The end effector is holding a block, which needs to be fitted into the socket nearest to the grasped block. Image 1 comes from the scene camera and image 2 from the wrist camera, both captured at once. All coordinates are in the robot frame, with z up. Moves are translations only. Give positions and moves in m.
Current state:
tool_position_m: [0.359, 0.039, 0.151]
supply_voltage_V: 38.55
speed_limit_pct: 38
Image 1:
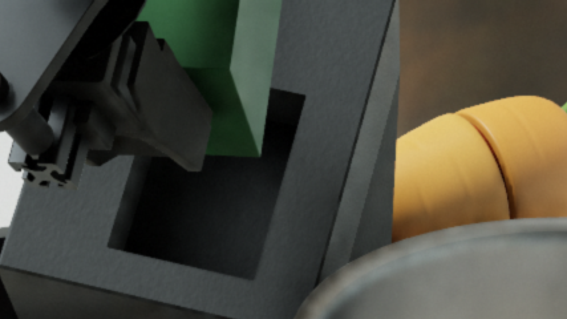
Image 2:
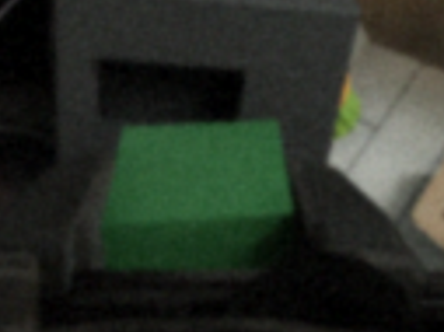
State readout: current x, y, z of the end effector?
[0.359, 0.039, 0.151]

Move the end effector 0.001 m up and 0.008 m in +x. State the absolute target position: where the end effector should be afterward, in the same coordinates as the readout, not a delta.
[0.367, 0.039, 0.152]
